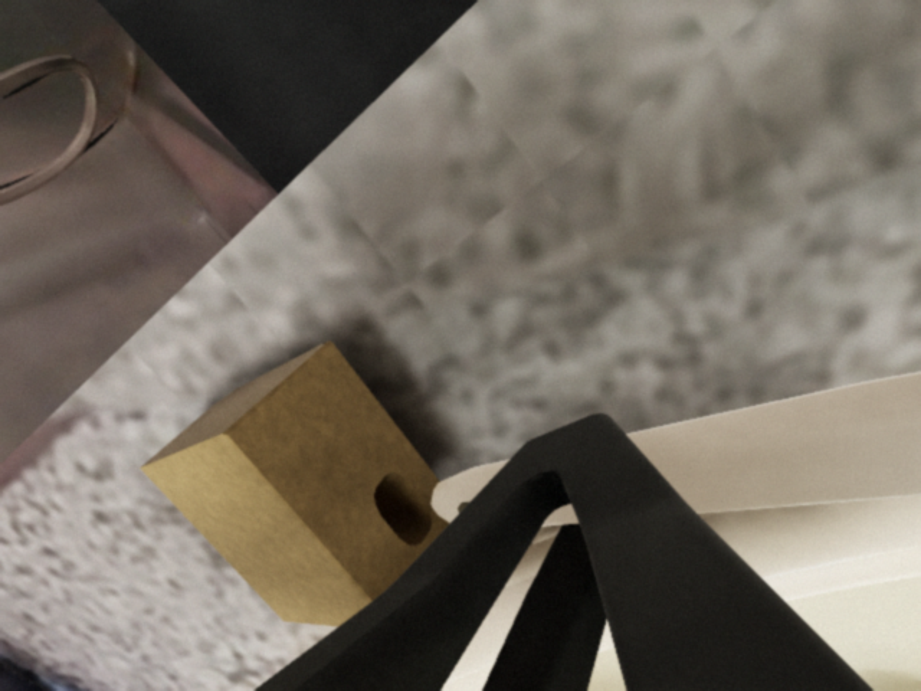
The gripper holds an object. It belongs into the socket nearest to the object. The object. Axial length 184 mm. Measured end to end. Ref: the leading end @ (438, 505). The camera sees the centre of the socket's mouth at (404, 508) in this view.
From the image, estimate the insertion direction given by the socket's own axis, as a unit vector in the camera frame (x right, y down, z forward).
[-0.68, 0.27, 0.68]
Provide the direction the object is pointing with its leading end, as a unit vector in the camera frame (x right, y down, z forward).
[-0.70, 0.28, 0.66]
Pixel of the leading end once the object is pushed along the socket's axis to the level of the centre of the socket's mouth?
(423, 507)
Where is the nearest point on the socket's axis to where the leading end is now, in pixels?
(419, 506)
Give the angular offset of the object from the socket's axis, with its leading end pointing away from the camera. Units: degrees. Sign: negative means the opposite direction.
-1
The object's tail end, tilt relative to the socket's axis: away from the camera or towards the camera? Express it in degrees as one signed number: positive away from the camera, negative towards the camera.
+1
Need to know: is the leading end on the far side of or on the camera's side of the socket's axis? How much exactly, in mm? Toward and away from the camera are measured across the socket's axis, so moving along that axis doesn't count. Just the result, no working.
4.9 mm to the far side
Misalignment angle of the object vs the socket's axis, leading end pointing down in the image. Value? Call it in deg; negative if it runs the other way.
+1
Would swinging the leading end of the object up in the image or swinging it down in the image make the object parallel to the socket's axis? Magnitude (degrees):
1 degree up
